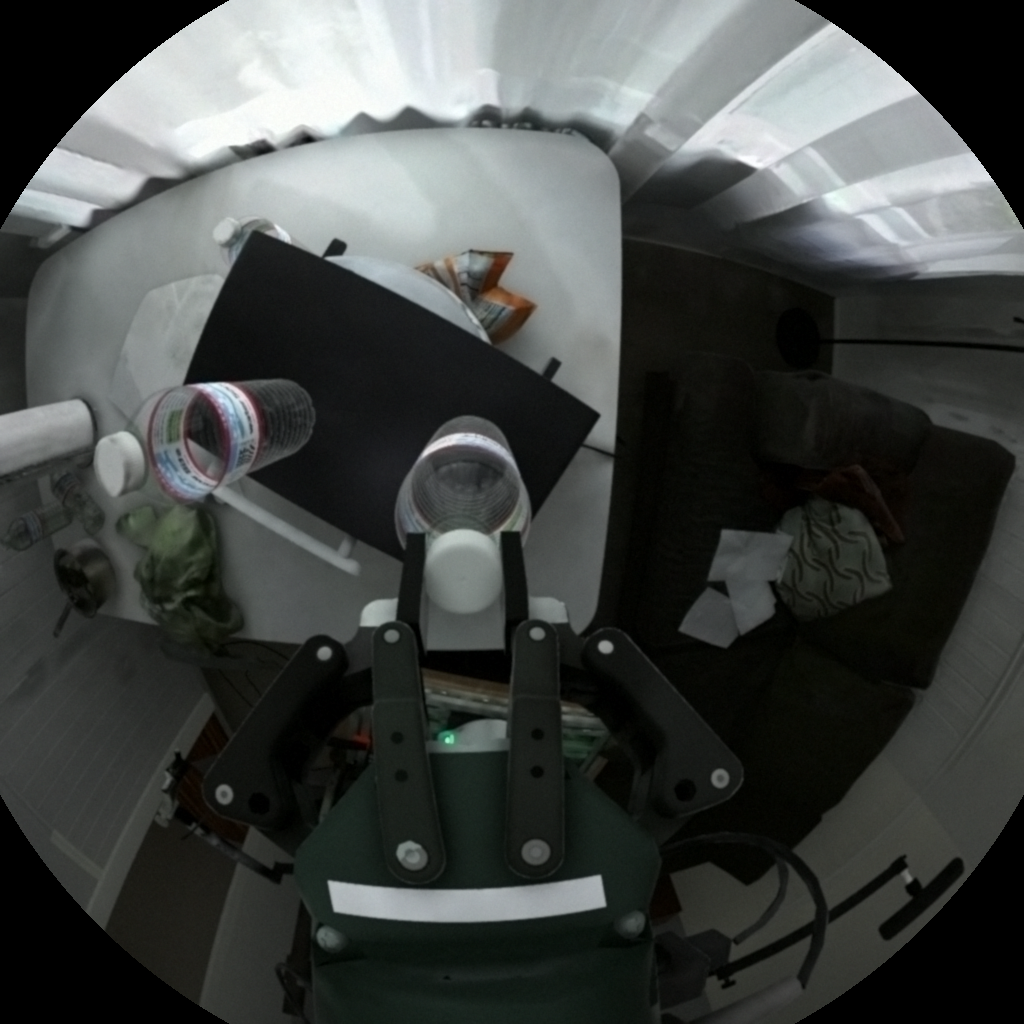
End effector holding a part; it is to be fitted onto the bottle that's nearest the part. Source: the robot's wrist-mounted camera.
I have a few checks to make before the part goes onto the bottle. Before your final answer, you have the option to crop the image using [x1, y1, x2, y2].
[360, 480, 520, 640]
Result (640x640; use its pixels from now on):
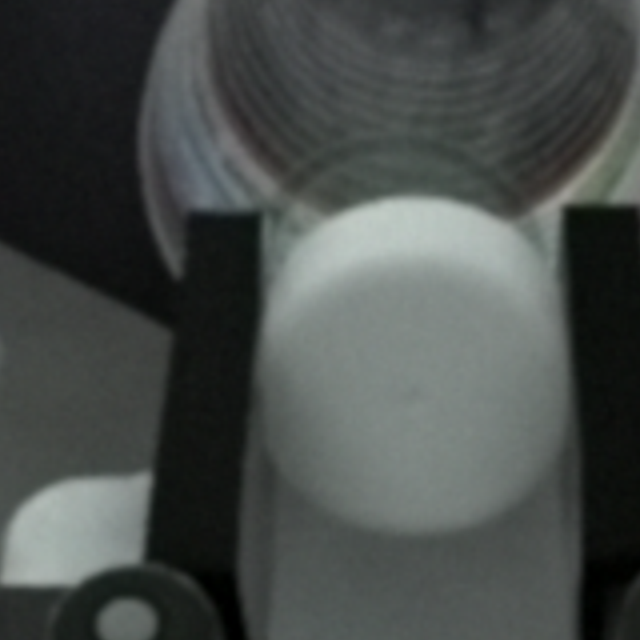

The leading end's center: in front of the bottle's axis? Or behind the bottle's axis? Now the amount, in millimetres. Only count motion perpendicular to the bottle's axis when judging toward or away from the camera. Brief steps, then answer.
Leading end at [415, 345], bottle at [397, 278]
Gap along the axis ≈ 10.3 mm
Pushed straight on, it lands at [418, 295]
Its miss has a component of 15.1 px away from the viewer
Scale that way ≈ 9.68 px/mm
Offset = 15.1 / 9.68 = 1.6 mm
Answer: behind, 1.6 mm

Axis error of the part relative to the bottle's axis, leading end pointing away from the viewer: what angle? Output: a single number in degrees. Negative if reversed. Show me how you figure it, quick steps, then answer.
Leading end at [415, 345]
10 mm back along its center line: [414, 396]
If it were straight, that would be at [413, 400]
The difference has a component of 3.8 px toward the viewer
At about 10.59 px/mm, that's 3.8 / 10.59 = 0.4 mm
Its back end leans asin(0.4 / 10) = 2° that way, so its leading end points away from the viewer
Answer: 2
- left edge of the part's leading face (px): [259, 334]
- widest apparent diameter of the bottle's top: 302 px
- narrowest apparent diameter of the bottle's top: 269 px
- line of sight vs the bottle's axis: 25°
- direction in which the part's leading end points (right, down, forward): [-0.10, -0.30, 0.95]
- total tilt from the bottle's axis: 2°
